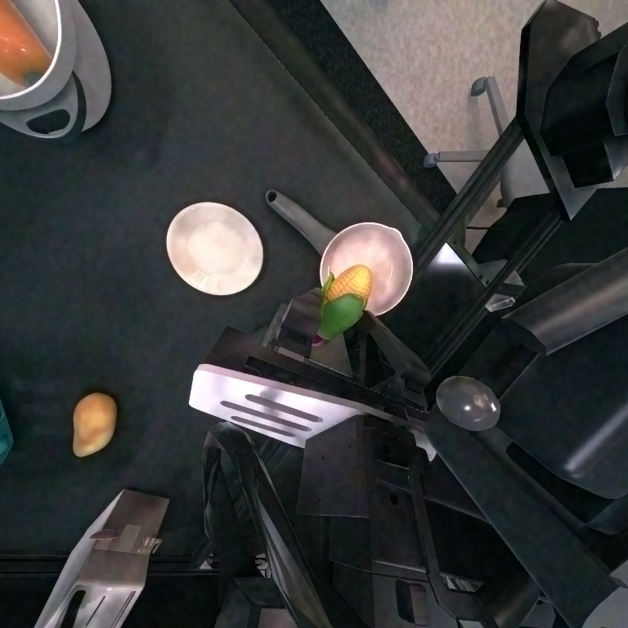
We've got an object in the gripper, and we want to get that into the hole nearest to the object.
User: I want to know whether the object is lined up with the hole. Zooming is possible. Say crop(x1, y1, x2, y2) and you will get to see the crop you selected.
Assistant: crop(230, 240, 390, 400)
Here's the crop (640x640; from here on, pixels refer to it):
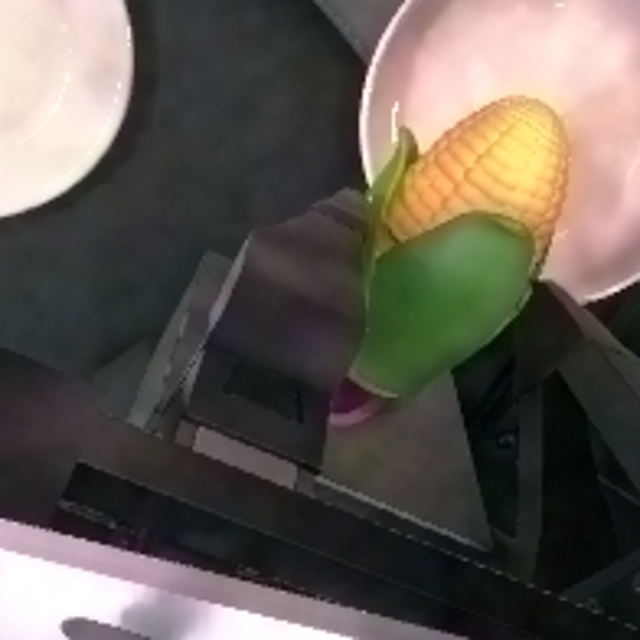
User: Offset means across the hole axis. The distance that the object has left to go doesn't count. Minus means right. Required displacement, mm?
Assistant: 17.1 mm
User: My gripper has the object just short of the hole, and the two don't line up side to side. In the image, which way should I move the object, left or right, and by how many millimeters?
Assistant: Left, 17.1 mm
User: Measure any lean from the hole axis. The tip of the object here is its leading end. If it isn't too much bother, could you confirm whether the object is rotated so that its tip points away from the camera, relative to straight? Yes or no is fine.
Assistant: Yes
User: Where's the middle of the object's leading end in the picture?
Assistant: [370, 367]
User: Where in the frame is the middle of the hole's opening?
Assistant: [302, 353]
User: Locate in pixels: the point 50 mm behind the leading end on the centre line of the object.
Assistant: [476, 209]
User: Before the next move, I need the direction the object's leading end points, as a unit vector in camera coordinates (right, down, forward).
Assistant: [-0.47, 0.76, 0.44]
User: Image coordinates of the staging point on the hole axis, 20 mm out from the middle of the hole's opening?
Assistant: [338, 294]
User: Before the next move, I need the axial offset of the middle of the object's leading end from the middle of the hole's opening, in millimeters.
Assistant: 9.0 mm
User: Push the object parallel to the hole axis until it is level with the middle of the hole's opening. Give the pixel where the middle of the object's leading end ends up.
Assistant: [353, 392]
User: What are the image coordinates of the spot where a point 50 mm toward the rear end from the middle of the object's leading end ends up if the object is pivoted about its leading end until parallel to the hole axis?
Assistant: [476, 207]
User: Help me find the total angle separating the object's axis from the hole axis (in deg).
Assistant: 2°
